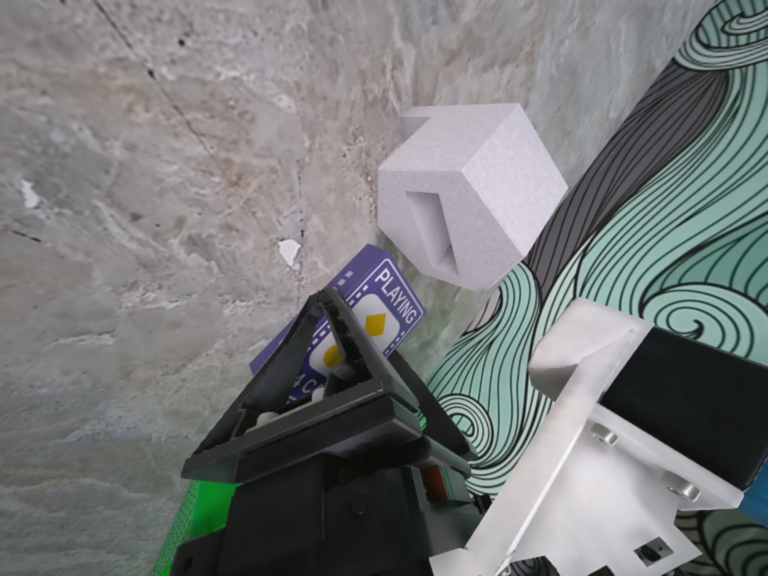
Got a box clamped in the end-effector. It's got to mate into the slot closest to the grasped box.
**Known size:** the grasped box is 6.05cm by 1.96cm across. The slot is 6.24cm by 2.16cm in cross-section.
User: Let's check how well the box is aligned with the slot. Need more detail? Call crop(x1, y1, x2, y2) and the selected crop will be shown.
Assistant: crop(160, 100, 540, 480)
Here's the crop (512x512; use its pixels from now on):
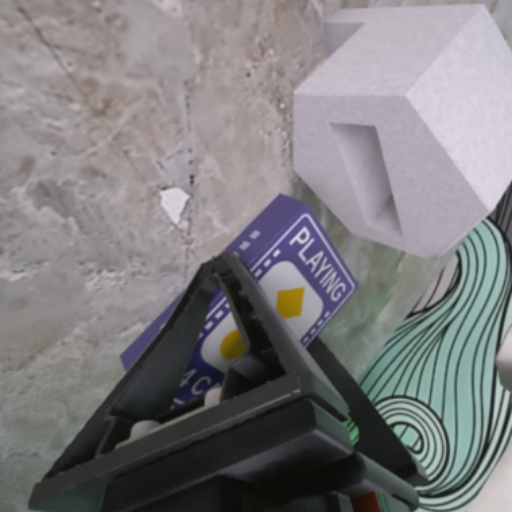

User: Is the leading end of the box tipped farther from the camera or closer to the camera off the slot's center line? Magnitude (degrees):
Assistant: 5.5° closer

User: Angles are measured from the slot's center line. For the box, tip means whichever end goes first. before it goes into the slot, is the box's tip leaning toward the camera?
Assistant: yes

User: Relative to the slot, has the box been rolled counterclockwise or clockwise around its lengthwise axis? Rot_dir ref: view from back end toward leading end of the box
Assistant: Counterclockwise

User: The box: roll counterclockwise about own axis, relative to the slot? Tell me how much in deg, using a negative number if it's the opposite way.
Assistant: +4.9

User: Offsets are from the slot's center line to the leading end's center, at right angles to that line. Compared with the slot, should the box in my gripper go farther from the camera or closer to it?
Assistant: It should go closer to the camera.

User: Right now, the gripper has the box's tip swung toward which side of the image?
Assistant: Right

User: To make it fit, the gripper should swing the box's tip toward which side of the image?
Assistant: Left
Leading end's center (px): (323, 242)
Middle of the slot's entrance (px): (370, 185)
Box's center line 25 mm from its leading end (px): (287, 282)
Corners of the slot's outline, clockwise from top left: (329, 122), (375, 125), (403, 237), (366, 226)
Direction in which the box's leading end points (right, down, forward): [0.66, -0.72, 0.22]
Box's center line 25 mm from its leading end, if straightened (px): (290, 283)
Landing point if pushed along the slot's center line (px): (355, 202)
